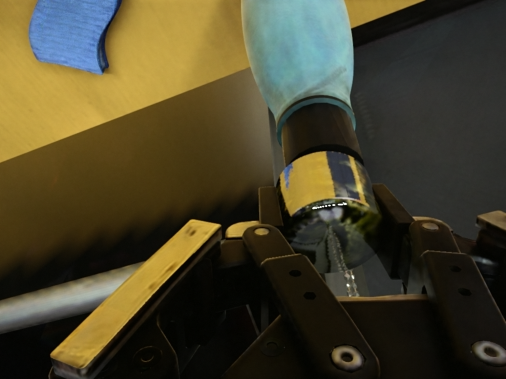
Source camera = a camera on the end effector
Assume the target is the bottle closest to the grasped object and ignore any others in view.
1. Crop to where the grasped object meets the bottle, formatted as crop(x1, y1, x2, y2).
crop(250, 120, 430, 300)
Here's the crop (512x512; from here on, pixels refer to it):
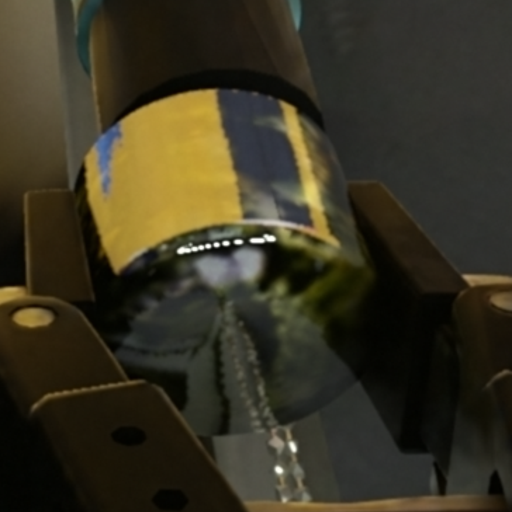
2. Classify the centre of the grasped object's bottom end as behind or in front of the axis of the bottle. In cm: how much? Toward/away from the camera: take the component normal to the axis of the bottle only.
behind, 0.02 cm
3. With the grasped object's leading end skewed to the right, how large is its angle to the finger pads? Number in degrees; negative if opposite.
+2
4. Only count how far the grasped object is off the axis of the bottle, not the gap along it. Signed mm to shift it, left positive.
-2.4 mm
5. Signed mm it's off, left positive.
2.4 mm
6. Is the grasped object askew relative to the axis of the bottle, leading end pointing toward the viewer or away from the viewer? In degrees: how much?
away, 7°
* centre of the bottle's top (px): (213, 153)
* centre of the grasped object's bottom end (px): (205, 196)
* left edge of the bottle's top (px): (102, 175)
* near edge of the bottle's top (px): (197, 71)
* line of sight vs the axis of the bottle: 46°
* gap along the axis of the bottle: 0.80 cm
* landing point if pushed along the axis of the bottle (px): (197, 157)
